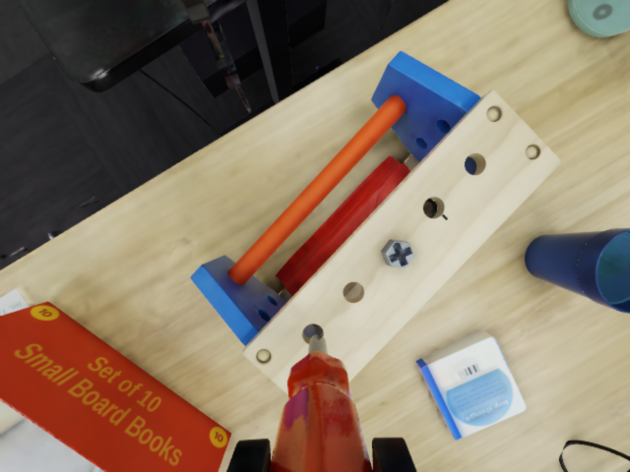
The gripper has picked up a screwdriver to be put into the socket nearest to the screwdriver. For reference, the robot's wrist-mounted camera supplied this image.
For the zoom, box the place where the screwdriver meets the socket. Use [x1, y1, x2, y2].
[290, 300, 390, 400]
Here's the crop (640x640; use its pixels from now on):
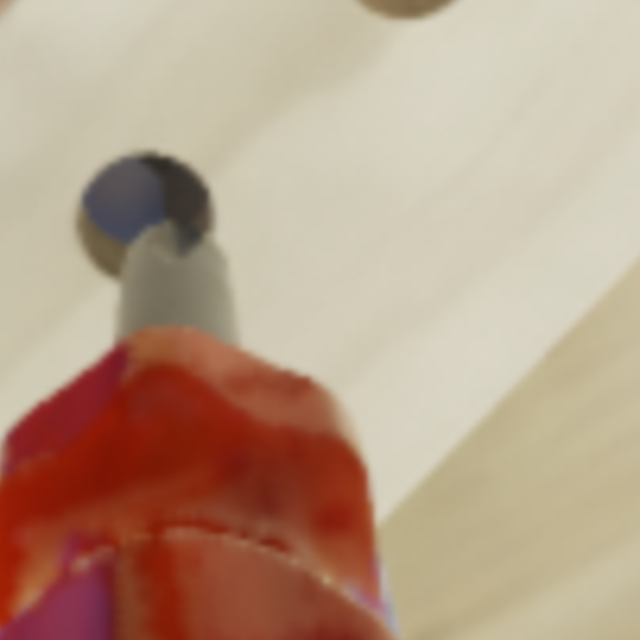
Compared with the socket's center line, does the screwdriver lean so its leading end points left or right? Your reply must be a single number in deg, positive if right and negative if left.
1
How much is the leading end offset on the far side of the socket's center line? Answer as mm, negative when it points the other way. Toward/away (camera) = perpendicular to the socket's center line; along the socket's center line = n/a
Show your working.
Leading end at (174, 240), socket at (146, 219)
Gap along the axis ≈ 17.6 mm
Pushed straight in, it lands at (168, 164)
Its miss has a component of 53.3 px toward the camera
Scale that way ≈ 8.96 px/mm
Offset = 53.3 / 8.96 = 5.9 mm
So: -5.9
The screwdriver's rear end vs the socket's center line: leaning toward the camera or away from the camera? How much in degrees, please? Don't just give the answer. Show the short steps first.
Leading end at (174, 240)
50 mm back along its center line: (182, 500)
If it were straight, that would be at (204, 594)
The difference has a component of 91.0 px toward the camera
At about 14.49 px/mm, that's 91.0 / 14.49 = 6.3 mm
Its rear end leans asin(6.3 / 50) = 7° that way, so its leading end points away from the camera
So: 7° toward
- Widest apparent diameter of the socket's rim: 137 px
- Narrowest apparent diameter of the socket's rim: 130 px
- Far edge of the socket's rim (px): (150, 285)
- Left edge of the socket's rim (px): (77, 224)
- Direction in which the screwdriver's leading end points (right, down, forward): [0.00, 0.06, 1.00]
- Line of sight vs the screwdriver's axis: 19°
